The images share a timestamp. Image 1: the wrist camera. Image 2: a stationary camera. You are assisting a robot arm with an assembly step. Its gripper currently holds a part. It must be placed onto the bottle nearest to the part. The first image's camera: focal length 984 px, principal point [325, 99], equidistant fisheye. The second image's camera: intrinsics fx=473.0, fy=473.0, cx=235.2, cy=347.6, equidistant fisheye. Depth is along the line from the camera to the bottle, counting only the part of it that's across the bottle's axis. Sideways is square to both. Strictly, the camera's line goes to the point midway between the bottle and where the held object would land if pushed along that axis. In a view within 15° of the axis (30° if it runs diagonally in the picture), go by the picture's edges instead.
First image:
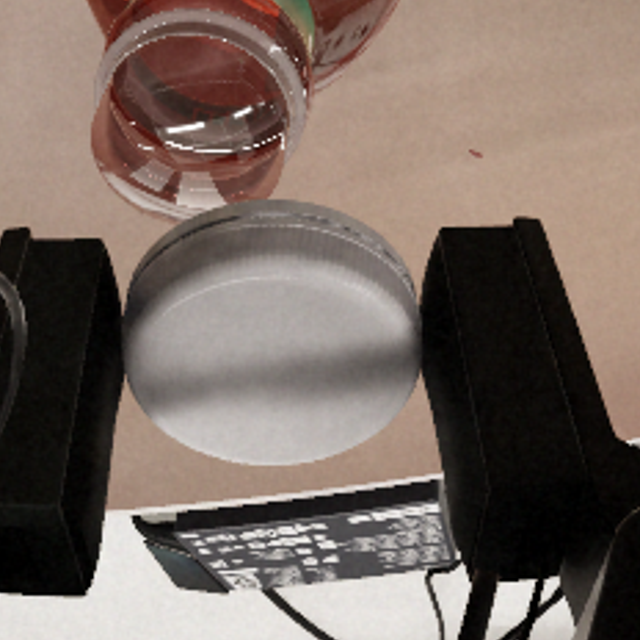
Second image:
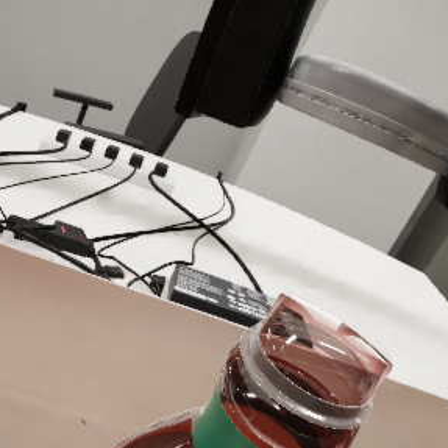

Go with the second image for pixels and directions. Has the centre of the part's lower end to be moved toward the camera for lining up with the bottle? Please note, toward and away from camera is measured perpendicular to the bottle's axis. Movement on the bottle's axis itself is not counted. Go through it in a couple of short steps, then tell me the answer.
The second image: leading end at [362, 135], bottle at [337, 329]
The first image: leading end at [271, 316], bottle at [186, 150]
Let g be the gap along the axis, d the offset away from the second image's camera, and s the offset to the right in the second image
s ≈ -18.1 mm
In the second image it looks 39.0 mm out along the axis: 0.93 g + 0.38 d + 0.03 s = 39.0
In the first image it looks 18.7 mm out along the axis: 0.58 g + 0.81 d + 0.09 s = 18.7
Solving: g = 45.6 mm, d = -7.6 mm
Final answer: no
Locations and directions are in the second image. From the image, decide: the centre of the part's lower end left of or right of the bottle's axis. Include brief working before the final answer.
Leading end at [362, 135], bottle at [337, 329]
Gap along the axis ≈ 45.7 mm
Pushed straight on, it lands at [269, 301]
Its miss has a component of 71.9 px left
Scale that way ≈ 3.97 px/mm
Offset = 71.9 / 3.97 = 18.1 mm
Final answer: left
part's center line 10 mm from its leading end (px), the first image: [272, 368]
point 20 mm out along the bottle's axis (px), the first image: [167, 219]
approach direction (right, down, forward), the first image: [0.04, -0.51, 0.86]
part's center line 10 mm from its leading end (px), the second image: [380, 94]
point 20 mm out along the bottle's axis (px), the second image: [377, 266]
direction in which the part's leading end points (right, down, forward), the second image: [-0.33, 0.79, 0.52]
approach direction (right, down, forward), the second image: [-0.42, 0.75, 0.51]
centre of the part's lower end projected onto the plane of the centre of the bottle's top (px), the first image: [292, 135]
